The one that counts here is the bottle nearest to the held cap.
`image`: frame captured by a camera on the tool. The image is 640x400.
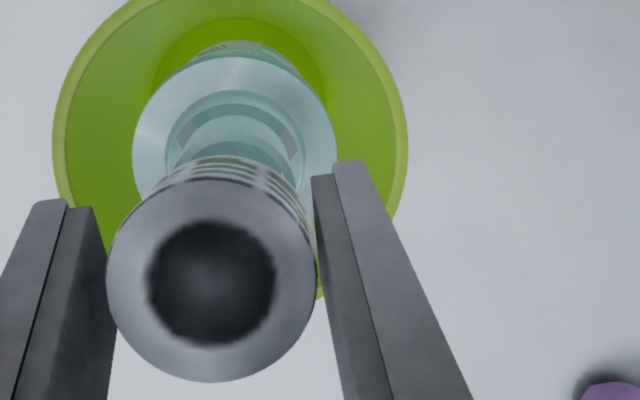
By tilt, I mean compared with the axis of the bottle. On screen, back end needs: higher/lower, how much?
Lower, 6°
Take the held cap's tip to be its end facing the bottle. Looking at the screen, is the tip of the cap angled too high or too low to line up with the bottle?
Too low
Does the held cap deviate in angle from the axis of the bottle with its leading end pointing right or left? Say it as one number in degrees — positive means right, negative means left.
2
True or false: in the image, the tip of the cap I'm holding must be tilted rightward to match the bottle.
False
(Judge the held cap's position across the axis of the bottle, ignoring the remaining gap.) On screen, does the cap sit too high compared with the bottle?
No
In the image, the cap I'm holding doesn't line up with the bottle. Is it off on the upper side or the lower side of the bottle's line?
lower
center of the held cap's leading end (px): [224, 246]
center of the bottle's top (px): [232, 194]
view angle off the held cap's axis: 12°
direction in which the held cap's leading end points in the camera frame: [-0.06, -0.13, 0.99]
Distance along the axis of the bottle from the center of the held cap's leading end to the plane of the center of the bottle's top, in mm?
Hard to tell when looking along the axis: probably 5 to 18 mm. A look from the side would help.
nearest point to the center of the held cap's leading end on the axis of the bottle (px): [231, 206]
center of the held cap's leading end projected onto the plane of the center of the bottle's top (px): [225, 232]
